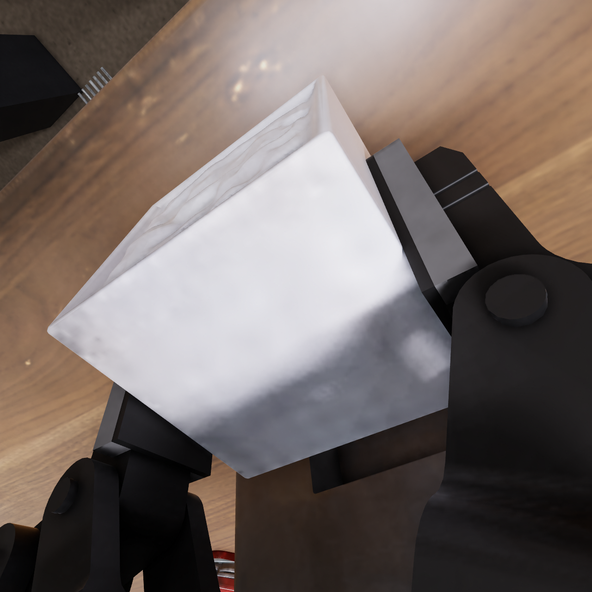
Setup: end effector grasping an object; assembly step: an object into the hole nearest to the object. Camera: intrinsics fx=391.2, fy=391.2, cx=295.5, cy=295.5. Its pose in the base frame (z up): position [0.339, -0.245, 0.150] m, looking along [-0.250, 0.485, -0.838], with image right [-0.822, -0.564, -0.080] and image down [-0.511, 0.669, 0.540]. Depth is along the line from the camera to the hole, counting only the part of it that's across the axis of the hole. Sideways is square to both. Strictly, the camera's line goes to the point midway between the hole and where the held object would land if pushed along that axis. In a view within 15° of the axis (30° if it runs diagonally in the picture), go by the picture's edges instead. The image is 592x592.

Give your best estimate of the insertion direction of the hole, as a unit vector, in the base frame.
[-0.91, 0.32, -0.28]

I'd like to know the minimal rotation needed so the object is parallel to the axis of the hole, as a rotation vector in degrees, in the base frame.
[-4, -11, 1]

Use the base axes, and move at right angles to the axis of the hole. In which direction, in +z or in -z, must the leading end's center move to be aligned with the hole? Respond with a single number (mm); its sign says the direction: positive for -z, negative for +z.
+7.7

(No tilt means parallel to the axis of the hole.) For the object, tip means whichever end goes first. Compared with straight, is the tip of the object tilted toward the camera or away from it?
The tip is tilted 10° toward the camera.

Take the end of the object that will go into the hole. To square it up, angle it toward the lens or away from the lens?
Away from the lens

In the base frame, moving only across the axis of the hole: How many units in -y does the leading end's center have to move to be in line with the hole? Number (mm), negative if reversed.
-5.5

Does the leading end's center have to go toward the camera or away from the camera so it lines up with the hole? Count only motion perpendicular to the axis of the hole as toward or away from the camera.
Away

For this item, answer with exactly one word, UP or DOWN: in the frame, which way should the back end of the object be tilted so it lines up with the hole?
DOWN

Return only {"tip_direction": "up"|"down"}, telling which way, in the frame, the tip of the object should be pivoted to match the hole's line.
{"tip_direction": "up"}
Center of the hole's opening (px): (374, 384)
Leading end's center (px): (346, 352)
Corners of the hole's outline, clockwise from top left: (297, 353), (428, 286), (496, 433), (313, 494)
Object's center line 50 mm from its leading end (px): (208, 192)
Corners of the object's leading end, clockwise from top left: (269, 330), (424, 248), (492, 395), (248, 482)
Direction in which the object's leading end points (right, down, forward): [0.58, 0.67, 0.47]
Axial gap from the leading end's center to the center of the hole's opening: 31.8 mm
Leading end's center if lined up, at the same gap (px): (319, 338)
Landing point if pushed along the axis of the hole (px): (400, 399)
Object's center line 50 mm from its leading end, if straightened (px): (195, 223)
